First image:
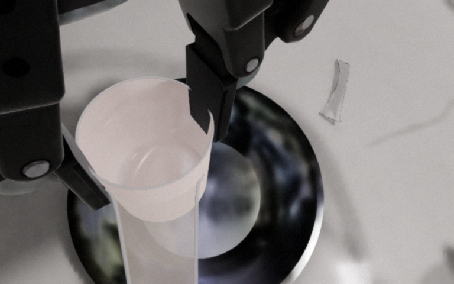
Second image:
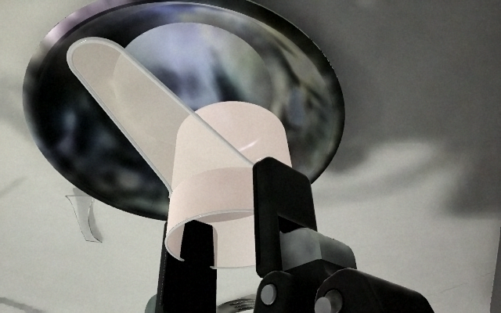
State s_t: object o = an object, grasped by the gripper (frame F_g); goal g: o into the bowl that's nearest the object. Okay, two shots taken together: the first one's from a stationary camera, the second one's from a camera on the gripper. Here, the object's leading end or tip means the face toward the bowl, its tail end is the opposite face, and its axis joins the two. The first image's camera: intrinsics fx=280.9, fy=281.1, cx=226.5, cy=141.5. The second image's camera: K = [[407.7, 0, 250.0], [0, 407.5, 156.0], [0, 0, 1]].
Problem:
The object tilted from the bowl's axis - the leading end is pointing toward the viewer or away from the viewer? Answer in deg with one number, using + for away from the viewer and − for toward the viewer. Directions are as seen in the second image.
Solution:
-7

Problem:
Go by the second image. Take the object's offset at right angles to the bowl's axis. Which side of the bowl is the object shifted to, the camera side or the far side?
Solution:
The camera side, 7.0 mm.

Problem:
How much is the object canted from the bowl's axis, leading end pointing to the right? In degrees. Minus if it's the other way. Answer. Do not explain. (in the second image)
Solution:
-2

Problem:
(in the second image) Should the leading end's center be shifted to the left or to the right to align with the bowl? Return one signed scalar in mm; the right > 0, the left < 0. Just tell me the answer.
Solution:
-17.3

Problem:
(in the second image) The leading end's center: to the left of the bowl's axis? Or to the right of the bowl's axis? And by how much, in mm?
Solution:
Right, 17.3 mm
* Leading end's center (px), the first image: (162, 179)
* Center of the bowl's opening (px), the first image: (200, 180)
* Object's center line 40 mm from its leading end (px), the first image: (150, 137)
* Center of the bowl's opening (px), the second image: (190, 137)
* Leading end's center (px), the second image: (231, 135)
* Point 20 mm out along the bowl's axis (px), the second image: (186, 173)
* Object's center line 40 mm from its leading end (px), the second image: (235, 222)
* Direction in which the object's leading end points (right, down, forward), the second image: [-0.06, -0.81, 0.58]
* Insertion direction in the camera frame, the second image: [-0.04, -0.74, 0.67]
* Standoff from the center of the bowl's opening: 4.5 mm
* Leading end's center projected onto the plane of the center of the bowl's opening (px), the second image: (231, 127)
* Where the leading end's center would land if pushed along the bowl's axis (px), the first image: (164, 182)
